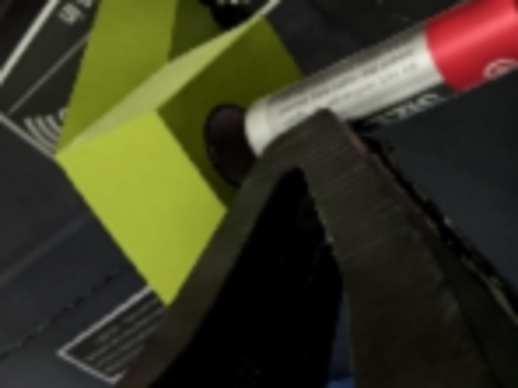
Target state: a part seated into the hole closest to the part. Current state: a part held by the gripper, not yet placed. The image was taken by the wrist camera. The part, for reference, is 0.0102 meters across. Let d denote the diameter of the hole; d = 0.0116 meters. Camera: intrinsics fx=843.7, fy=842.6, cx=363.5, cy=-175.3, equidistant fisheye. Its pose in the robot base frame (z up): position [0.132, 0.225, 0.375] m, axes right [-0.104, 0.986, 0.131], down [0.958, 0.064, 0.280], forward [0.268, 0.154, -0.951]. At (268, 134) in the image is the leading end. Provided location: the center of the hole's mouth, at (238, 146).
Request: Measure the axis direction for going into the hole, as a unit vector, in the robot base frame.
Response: [0.66, -0.67, -0.34]
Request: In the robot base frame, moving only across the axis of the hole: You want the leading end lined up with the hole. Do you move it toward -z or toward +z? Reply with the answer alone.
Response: +z
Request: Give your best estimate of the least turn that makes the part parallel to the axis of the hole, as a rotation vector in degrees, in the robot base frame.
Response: [1, 1, 1]
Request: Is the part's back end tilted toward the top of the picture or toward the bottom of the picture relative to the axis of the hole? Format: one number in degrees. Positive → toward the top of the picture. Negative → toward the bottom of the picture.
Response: 0
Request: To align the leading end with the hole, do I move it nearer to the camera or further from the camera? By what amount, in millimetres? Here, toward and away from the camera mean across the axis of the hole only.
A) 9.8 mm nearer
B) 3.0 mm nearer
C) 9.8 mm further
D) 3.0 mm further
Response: B
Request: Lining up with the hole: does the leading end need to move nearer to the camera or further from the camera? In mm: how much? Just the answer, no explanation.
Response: Nearer, 3.0 mm
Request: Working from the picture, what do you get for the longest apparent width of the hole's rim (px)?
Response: 81 px
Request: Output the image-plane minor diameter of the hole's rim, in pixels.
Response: 53 px
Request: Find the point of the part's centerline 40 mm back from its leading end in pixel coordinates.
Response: (512, 23)
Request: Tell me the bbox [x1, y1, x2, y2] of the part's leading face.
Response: [243, 101, 292, 168]
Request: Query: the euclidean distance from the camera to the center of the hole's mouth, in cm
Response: 12.3 cm
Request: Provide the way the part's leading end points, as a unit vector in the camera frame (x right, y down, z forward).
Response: [-0.79, 0.50, 0.36]
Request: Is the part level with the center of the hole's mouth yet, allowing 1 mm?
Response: No
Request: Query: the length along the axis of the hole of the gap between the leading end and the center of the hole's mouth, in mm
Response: 3.5 mm
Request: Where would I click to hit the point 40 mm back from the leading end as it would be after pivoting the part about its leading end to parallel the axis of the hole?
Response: (509, 27)
